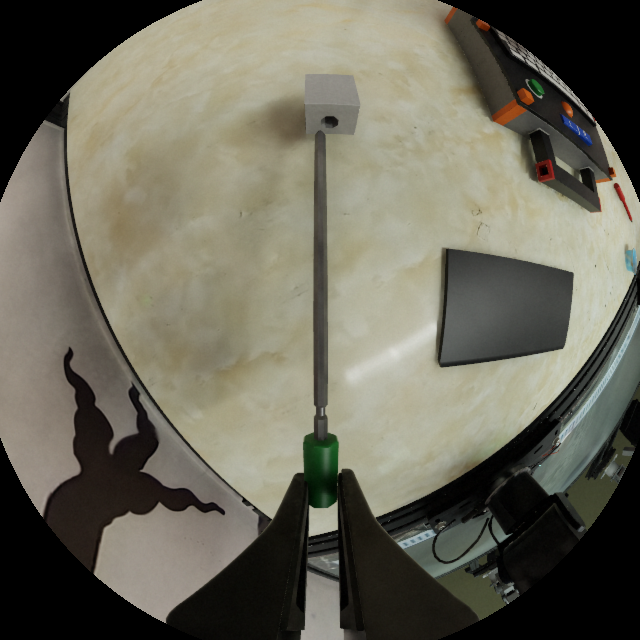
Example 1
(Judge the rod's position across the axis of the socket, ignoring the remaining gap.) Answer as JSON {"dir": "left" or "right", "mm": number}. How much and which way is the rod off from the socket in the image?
{"dir": "left", "mm": 5}
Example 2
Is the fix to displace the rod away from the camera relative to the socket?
No
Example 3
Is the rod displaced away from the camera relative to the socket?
Yes
